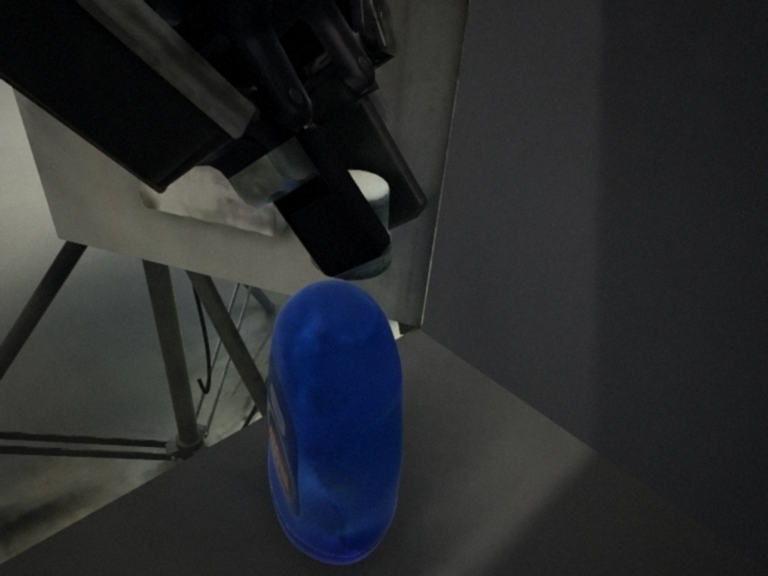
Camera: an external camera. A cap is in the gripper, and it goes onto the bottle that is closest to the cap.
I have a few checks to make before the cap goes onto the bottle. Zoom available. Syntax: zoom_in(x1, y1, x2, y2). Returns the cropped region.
zoom_in(310, 190, 440, 320)
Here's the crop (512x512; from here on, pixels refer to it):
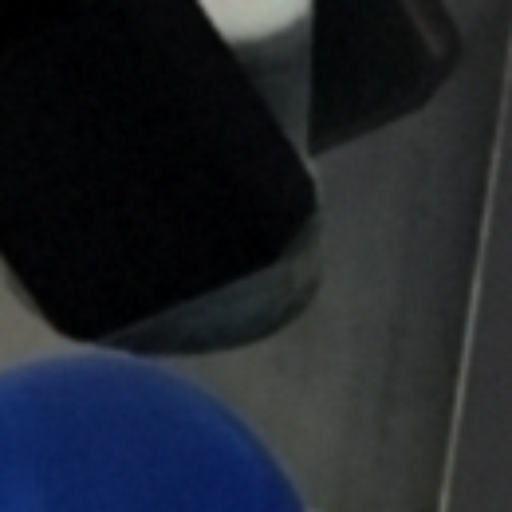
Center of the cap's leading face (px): [160, 262]
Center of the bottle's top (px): [102, 415]
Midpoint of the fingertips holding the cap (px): [277, 195]
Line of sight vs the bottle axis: 53 deg
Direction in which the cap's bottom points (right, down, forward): [-0.09, 0.79, 0.60]
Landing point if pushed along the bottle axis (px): [152, 412]
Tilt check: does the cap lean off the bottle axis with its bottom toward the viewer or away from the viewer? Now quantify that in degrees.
1 deg away
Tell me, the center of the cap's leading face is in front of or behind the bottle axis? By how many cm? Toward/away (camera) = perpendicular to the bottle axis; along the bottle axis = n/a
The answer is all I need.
0.07 cm behind
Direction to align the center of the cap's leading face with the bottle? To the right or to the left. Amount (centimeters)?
0.41 cm left
